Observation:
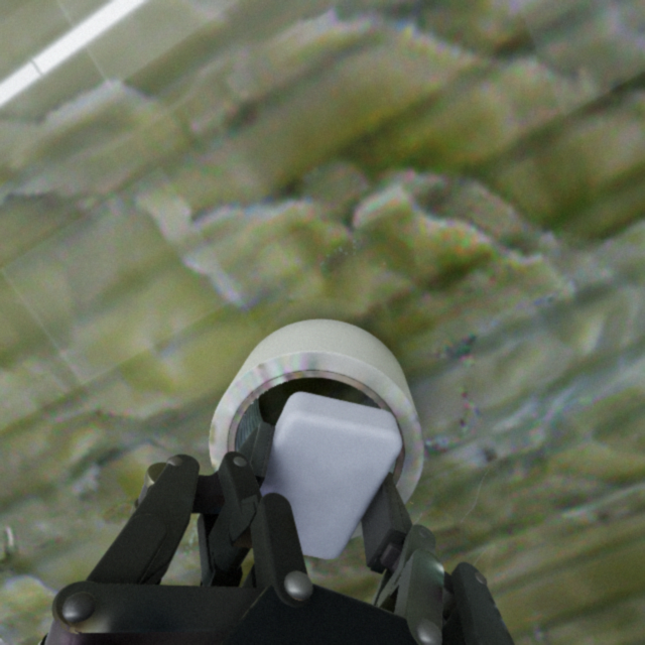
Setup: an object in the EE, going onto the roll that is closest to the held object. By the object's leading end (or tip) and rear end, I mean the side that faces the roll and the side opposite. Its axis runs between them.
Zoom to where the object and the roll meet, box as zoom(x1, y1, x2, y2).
zoom(130, 240, 490, 600)
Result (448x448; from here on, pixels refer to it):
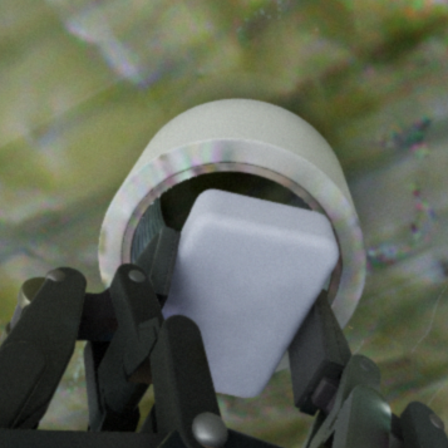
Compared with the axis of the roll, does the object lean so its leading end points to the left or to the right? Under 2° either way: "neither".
Left
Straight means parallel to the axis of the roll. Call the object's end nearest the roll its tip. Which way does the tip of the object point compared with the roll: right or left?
Left
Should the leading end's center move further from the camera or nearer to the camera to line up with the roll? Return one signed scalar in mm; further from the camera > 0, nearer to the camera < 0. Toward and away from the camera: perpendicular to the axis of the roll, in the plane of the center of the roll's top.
-0.4
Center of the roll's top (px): x=230, y=266
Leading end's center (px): x=231, y=274
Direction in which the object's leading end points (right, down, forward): [0.00, -0.27, 0.96]
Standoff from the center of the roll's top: 4.8 mm
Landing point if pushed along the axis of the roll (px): x=232, y=267
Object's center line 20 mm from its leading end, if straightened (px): x=227, y=308
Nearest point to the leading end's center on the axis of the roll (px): x=229, y=273
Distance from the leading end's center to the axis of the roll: 0.9 mm
